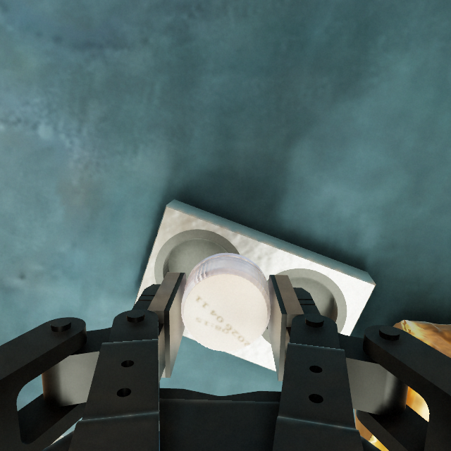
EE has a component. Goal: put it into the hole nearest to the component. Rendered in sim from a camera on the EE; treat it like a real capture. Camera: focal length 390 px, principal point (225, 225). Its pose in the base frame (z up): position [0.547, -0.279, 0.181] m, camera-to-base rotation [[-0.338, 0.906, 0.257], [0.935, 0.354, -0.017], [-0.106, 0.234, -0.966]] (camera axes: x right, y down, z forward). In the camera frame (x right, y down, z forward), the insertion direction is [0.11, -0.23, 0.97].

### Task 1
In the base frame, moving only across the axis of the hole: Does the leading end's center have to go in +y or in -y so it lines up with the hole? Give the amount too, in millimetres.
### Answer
14 mm -y
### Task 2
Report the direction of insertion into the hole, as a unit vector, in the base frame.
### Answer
[0.00, 0.00, -1.00]
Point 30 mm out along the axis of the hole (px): (185, 302)
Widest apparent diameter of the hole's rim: 74 px
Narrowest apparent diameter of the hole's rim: 69 px
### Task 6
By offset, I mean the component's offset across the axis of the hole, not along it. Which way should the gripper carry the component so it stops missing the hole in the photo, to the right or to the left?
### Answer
It should carry it to the left.
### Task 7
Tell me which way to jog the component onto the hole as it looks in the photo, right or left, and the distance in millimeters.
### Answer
Left, 14 millimeters
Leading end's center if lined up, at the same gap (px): (189, 294)
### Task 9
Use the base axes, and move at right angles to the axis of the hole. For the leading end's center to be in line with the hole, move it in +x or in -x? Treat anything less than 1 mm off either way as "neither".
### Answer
+x
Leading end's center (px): (226, 292)
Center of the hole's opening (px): (199, 274)
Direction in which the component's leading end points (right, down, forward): [0.02, -0.22, 0.98]
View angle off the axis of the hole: 23 degrees
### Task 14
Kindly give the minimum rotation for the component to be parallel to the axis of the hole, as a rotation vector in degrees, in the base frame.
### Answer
[4, 2, 0]
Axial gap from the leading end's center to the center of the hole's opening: 22 mm
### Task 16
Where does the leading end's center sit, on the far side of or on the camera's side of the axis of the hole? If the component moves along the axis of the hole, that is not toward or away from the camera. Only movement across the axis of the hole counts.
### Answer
Camera's side
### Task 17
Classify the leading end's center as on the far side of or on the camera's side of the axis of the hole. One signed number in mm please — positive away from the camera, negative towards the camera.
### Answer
-6
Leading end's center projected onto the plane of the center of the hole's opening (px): (232, 272)
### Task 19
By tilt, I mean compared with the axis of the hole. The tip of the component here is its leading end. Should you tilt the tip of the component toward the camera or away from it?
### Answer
toward
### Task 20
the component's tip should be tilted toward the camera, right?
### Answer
yes
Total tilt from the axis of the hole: 5 degrees
